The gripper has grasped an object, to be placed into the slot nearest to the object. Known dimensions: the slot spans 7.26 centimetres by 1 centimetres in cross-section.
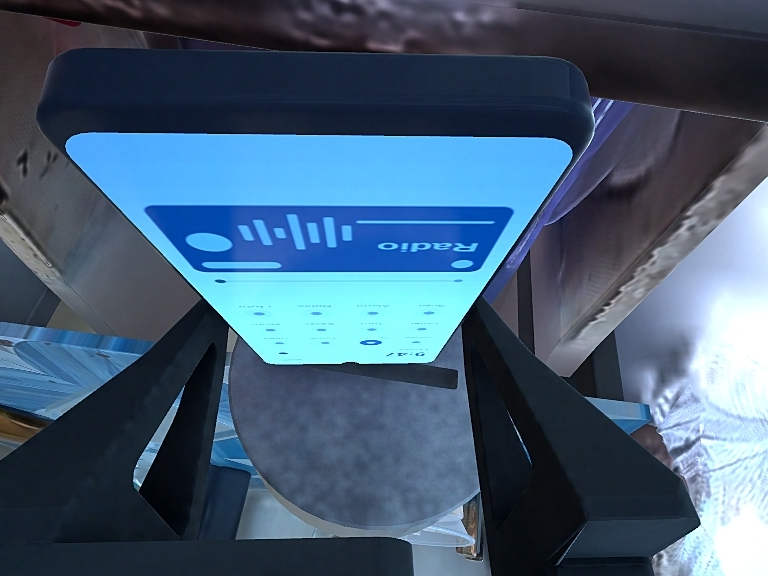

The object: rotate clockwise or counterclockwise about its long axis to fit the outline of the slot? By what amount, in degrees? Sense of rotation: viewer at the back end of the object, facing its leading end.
clockwise, 9.0°
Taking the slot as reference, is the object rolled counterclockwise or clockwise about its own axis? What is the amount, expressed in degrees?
counterclockwise, 9.0°
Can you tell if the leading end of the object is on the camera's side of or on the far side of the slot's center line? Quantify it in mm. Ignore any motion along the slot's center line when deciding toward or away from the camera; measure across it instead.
camera's side, 2.8 mm
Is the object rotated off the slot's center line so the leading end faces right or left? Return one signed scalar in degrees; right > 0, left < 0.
+1.4
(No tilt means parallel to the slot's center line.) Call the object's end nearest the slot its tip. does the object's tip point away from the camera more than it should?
yes
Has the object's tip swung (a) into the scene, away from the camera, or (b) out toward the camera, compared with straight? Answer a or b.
a
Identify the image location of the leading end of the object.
(350, 354)
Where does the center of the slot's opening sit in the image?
(378, 367)
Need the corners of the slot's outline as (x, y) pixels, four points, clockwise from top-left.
(302, 345), (458, 370), (457, 390), (297, 365)
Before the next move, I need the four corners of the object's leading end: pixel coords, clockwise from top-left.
(274, 345), (425, 343), (426, 364), (273, 365)
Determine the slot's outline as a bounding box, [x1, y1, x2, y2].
[297, 345, 458, 390]
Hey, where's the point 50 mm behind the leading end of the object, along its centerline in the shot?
(347, 322)
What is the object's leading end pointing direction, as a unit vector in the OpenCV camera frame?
[-0.04, 0.34, 0.94]
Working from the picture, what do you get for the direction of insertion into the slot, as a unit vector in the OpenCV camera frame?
[-0.09, 0.53, 0.84]
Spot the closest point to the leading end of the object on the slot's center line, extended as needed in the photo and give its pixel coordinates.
(382, 353)
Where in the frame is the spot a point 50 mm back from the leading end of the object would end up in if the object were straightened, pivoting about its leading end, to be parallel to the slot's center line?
(356, 293)
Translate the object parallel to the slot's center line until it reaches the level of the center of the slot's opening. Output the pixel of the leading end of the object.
(349, 369)
